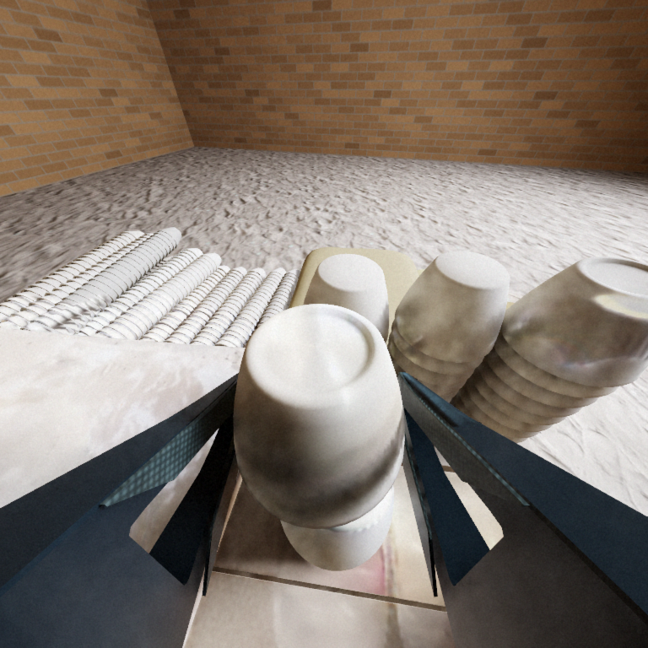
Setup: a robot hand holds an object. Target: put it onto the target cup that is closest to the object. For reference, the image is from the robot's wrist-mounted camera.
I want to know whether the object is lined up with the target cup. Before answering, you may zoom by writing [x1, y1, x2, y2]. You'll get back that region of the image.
[160, 240, 510, 590]
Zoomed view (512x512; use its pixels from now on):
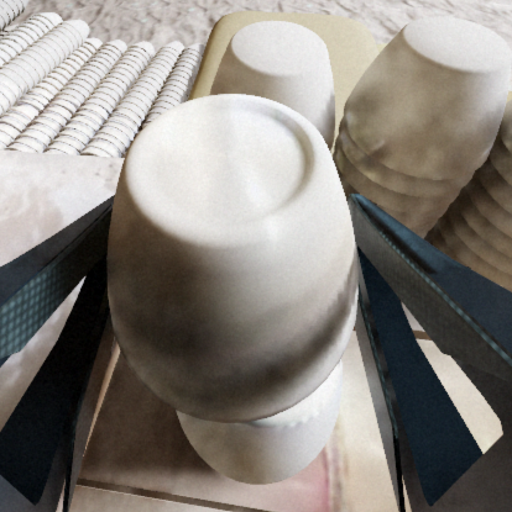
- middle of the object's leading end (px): (234, 266)
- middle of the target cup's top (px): (262, 335)
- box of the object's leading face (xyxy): [112, 176, 356, 423]
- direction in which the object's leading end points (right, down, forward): [0.02, 0.76, 0.64]
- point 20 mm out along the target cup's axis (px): (266, 319)
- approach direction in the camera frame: [0.00, 0.69, 0.72]
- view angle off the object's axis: 26°
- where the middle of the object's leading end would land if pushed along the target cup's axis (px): (234, 291)

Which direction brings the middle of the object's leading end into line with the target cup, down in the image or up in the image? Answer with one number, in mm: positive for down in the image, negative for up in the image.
13.0

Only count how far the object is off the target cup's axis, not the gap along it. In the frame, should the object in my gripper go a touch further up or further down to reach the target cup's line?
down

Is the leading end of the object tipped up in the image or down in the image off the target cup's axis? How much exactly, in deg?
down, 6°

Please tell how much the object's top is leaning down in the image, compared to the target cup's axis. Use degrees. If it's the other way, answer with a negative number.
-6

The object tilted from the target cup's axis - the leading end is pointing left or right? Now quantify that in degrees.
right, 1°
